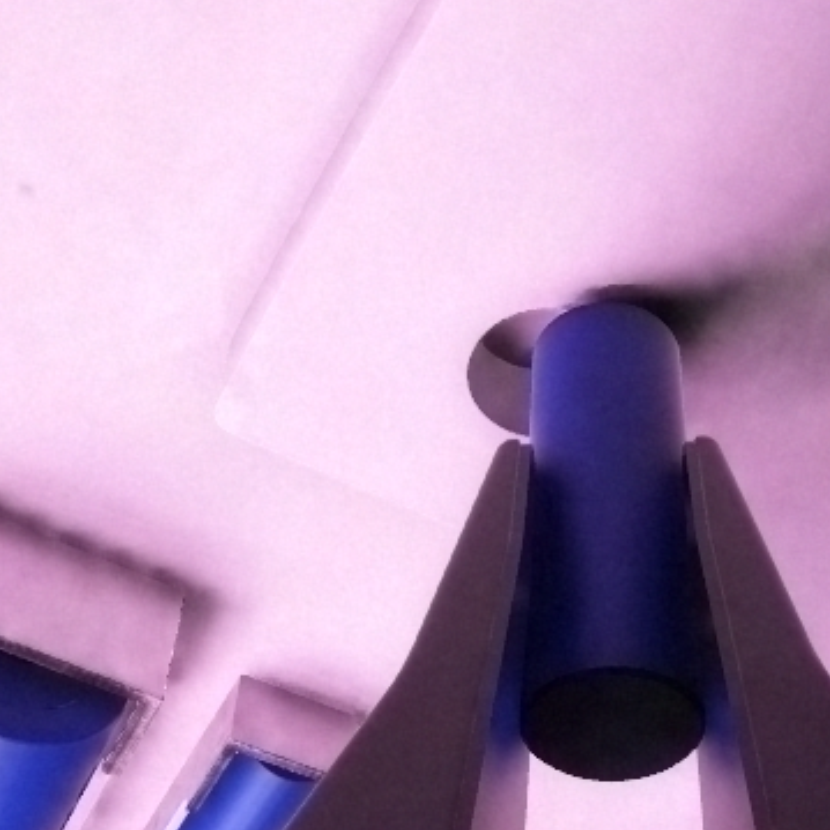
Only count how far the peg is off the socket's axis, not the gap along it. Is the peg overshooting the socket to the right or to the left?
right

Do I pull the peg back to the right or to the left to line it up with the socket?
left

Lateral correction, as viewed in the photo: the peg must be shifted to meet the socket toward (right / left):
Left

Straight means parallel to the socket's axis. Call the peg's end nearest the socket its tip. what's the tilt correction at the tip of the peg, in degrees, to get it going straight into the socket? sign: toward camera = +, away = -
-4°

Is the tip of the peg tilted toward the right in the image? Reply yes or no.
yes

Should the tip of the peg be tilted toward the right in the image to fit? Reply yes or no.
no

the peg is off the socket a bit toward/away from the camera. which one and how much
toward, 3.3 mm

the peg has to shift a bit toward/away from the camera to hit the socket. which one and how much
away, 3.3 mm

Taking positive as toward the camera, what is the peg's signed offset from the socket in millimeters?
+3.3 mm
